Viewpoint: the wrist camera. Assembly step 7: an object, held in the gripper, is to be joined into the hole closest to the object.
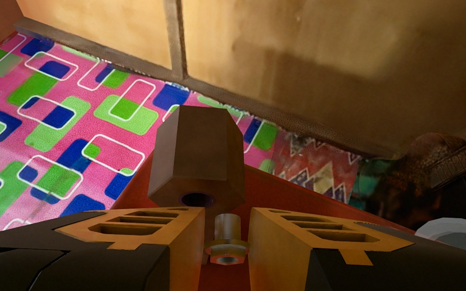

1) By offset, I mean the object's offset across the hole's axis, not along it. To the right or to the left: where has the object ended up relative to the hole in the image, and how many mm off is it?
To the right, 9.9 mm

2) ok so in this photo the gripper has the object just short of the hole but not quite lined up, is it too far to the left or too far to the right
too far to the right
